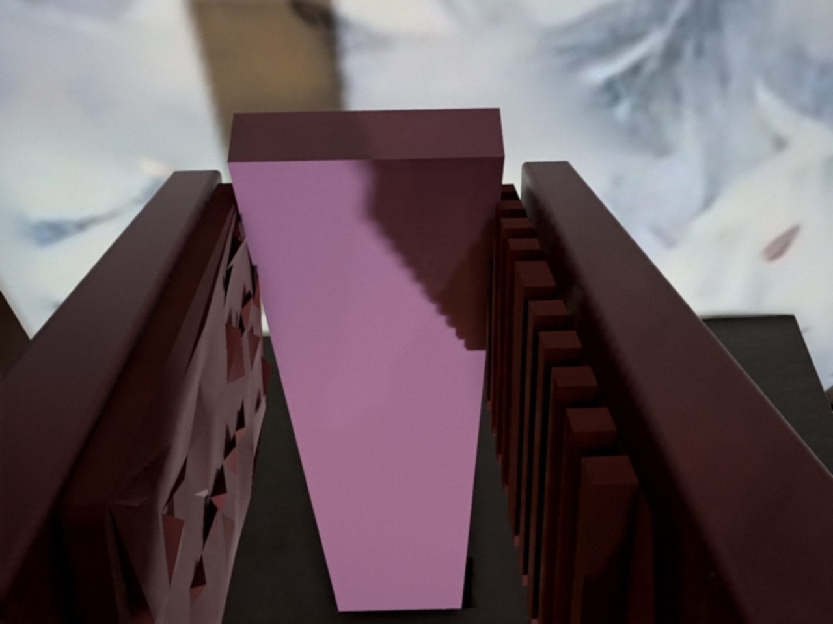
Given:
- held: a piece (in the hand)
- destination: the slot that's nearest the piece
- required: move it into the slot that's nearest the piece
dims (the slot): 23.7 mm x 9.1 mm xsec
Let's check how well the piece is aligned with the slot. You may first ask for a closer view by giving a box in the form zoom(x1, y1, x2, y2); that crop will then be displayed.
zoom(210, 204, 630, 624)
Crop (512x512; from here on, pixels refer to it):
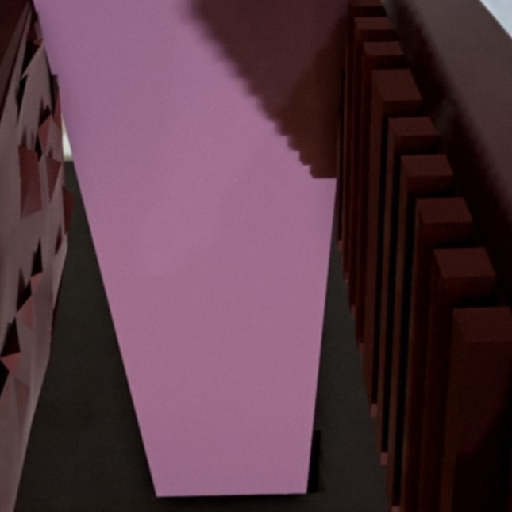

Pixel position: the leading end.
(231, 475)

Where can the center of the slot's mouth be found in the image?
(238, 464)

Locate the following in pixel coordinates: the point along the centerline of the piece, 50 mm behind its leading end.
(219, 307)

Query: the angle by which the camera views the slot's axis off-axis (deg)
24 deg

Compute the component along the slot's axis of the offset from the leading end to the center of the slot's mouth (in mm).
5 mm

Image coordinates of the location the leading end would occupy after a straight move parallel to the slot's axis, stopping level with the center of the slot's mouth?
(232, 492)

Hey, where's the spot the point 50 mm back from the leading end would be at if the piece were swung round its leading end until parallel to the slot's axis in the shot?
(216, 266)

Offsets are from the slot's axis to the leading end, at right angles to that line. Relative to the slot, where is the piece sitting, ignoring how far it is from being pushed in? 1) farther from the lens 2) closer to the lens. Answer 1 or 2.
2

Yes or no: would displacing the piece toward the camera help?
No

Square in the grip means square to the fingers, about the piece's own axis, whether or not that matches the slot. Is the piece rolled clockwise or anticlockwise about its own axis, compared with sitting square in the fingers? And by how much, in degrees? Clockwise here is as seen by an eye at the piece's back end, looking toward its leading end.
clockwise, 1 deg

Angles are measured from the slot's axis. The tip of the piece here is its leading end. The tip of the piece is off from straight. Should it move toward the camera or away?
toward

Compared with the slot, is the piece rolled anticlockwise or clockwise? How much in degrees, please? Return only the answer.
clockwise, 1 deg
